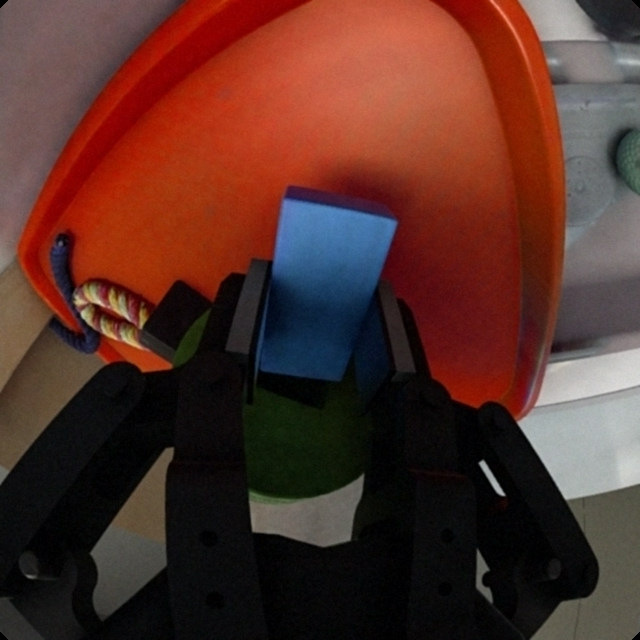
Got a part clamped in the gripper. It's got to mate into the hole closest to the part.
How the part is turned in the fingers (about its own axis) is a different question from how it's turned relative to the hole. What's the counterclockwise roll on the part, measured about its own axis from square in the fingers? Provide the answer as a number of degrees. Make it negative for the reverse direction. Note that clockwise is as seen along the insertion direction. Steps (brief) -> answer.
Across its leading end, its midline runs from (261, 357) to (339, 368)
Square in the fingers, that would run from (261, 358) to (339, 367)
So it's rolled about 2° clockwise
Final answer: -2
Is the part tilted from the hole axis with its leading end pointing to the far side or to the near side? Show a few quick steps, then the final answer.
Leading end at (301, 363)
50 mm back along its center line: (330, 236)
If it were straight, that would be at (347, 264)
The difference has a component of 24.5 px to the far side
At about 2.24 px/mm, that's 24.5 / 2.24 = 10.9 mm
Its tail end leans asin(10.9 / 50) = 13° that way, so its leading end points to the near side
Final answer: Near side
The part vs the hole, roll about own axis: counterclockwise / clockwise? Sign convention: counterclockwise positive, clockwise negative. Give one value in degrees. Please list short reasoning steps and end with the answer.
Across its leading end, its midline runs from (261, 357) to (339, 368)
Matched to the hole, that would run from (263, 352) to (339, 373)
So it's rolled about 11° counterclockwise
Final answer: 11
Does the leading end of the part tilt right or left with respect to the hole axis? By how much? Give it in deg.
Right, 9 deg
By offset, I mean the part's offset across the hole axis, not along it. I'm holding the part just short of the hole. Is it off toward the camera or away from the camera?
It's off away from the camera.
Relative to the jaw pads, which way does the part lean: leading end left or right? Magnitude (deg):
0 deg
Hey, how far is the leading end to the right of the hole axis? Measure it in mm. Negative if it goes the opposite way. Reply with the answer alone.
1.3
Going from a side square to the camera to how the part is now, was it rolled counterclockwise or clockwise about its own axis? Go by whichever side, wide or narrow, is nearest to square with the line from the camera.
Counterclockwise
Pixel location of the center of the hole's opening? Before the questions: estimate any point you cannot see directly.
(290, 378)
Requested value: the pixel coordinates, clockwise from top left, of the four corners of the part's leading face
(264, 343), (338, 354), (340, 383), (258, 372)
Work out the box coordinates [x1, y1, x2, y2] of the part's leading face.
[258, 343, 340, 383]
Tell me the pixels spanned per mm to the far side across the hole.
2.2
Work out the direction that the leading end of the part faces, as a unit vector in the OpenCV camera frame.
[-0.20, 0.78, 0.59]
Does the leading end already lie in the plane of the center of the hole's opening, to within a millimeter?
No
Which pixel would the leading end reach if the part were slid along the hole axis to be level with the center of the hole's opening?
(295, 374)
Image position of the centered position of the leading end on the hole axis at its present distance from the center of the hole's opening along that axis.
(295, 366)
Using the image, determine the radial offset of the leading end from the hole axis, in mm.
2.7 mm
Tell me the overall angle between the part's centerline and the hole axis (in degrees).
15 deg
